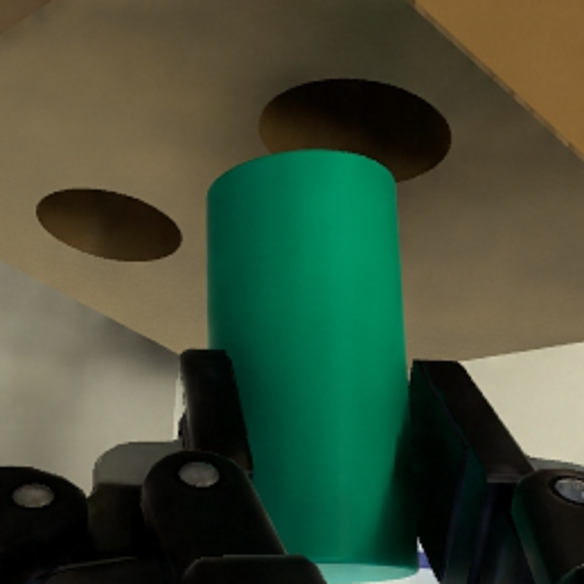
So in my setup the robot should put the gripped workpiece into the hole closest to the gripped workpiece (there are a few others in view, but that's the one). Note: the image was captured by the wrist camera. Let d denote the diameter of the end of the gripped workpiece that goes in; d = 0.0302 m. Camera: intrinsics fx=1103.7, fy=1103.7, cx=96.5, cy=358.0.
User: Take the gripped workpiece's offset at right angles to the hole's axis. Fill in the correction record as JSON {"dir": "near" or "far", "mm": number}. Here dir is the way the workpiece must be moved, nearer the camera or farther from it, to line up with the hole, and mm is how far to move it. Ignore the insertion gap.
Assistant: {"dir": "far", "mm": 3.1}
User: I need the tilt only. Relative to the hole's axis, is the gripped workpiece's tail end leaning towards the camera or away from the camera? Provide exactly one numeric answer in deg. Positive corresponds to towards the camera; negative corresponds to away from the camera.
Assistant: -5
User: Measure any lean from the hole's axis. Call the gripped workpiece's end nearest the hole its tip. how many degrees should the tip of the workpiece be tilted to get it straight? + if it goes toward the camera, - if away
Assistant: -5°
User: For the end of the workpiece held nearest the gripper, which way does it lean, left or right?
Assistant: right
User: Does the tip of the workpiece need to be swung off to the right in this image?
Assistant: Yes.
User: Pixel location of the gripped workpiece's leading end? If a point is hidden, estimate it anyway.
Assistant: (299, 191)
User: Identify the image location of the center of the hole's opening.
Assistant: (352, 136)
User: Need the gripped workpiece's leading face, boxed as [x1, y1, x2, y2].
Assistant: [206, 147, 395, 228]
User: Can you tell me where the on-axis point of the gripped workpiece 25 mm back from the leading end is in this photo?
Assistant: (305, 338)
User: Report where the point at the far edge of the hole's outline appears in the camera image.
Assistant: (342, 184)
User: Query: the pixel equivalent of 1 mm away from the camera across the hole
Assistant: 3.4
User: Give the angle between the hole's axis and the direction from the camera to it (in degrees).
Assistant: 57°
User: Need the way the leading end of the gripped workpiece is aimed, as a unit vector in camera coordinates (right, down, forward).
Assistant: [0.01, -0.96, 0.29]
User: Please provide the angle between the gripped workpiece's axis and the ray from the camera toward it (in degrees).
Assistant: 65°
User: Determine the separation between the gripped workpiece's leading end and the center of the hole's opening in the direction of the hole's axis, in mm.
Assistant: 13.6 mm
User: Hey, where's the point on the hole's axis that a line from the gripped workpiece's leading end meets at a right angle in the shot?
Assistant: (341, 206)
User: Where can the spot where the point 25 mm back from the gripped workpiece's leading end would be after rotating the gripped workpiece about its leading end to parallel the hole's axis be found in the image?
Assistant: (274, 331)
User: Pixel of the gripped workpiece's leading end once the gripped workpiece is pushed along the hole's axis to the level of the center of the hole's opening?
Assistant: (311, 120)
